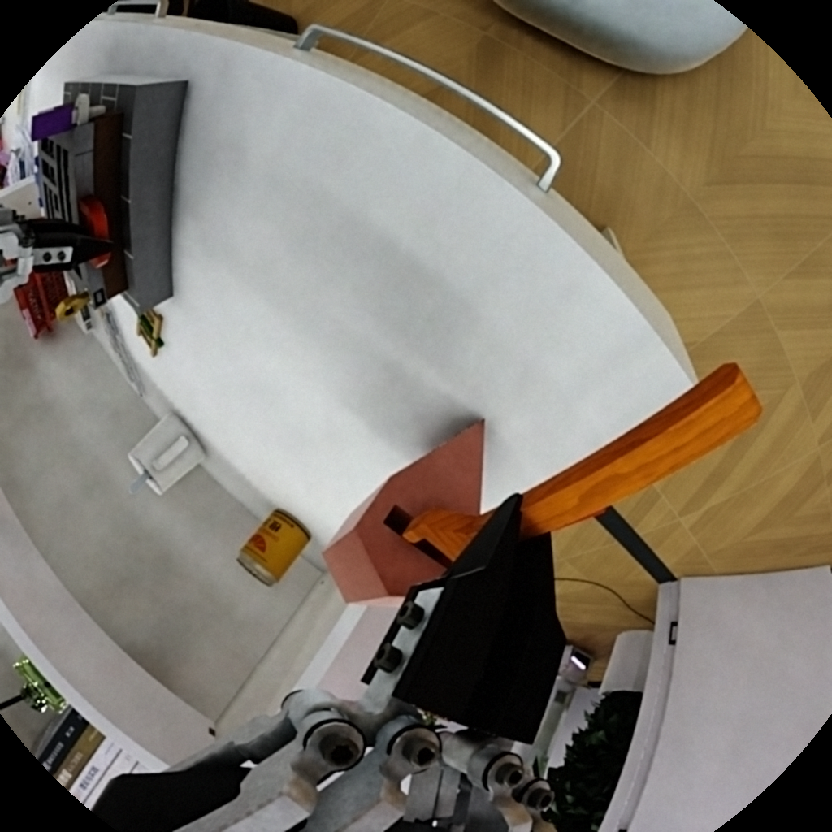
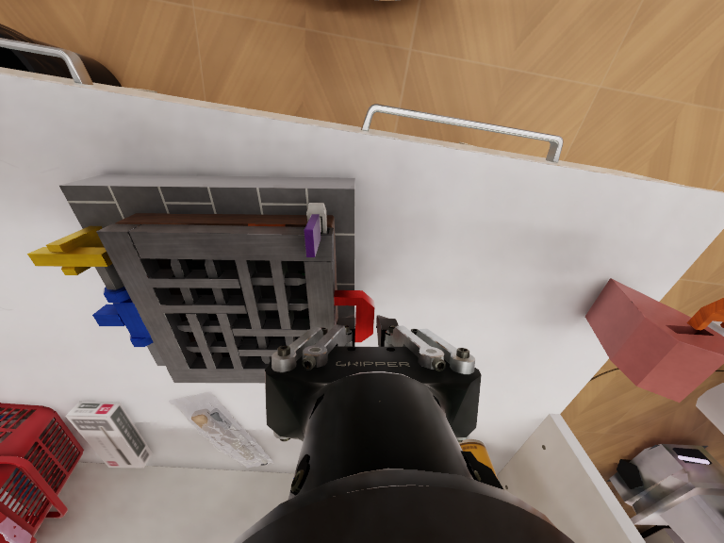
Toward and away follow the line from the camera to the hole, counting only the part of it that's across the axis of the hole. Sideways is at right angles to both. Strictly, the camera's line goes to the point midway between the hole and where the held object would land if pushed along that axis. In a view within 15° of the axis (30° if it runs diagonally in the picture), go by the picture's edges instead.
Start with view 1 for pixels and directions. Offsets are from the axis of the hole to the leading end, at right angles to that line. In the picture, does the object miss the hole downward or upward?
It misses downward in the picture.
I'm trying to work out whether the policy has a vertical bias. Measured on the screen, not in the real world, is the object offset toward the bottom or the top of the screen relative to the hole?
Bottom
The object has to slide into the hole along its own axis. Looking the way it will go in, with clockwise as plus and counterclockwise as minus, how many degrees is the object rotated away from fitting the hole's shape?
+3.9°
